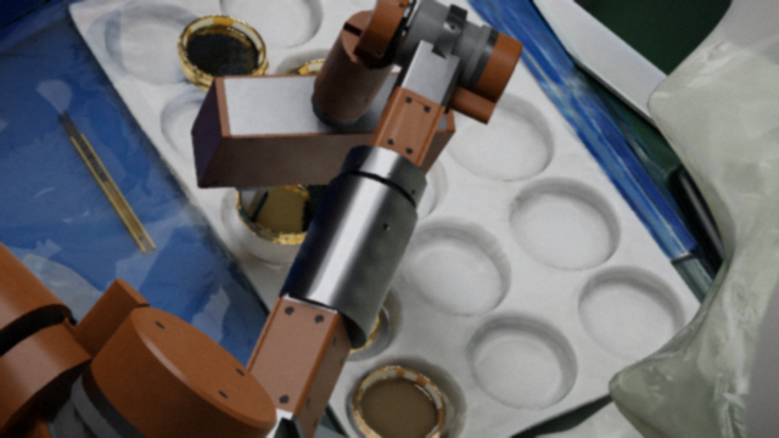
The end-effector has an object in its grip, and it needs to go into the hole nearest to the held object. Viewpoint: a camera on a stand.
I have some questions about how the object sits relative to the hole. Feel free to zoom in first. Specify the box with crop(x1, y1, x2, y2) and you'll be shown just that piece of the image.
crop(190, 120, 400, 330)
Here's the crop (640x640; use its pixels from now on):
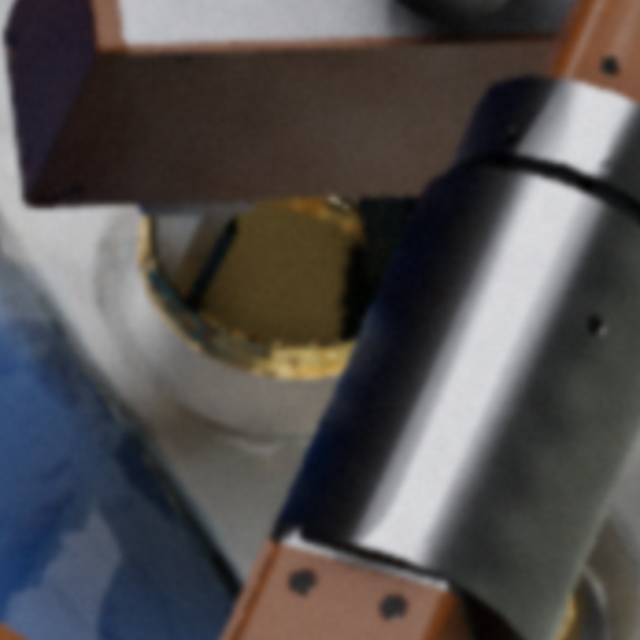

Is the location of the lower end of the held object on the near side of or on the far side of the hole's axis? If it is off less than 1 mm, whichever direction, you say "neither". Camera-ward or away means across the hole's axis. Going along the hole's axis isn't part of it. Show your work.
Bottom at (277, 276), hole at (269, 289)
Gap along the axis ≈ 18.3 mm
Pushed straight in, it lands at (262, 323)
Its miss has a component of 34.5 px to the near side
Scale that way ≈ 3.31 px/mm
Offset = 34.5 / 3.31 = 10.4 mm
Answer: Near side

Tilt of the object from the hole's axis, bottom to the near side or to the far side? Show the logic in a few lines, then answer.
If it were straight, the object would be seen about 39° from end-on
It's seen about 43° from end-on
Its tail end leans 43 - 39 = 4° to the far side, so its bottom points to the near side
Answer: Near side

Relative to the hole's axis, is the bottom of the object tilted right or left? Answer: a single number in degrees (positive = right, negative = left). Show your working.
Bottom at (277, 276)
10 mm back along its center line: (283, 247)
If it were straight, that would be at (285, 250)
The difference has a component of 2.4 px left
At about 4.3 px/mm, that's 2.4 / 4.3 = 0.6 mm
Its tail end leans asin(0.6 / 10) = 3° that way, so its bottom points right
Answer: +3
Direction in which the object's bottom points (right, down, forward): [-0.18, 0.66, 0.73]
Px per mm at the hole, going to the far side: 3.3
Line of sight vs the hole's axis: 39°
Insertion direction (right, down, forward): [-0.22, 0.60, 0.77]
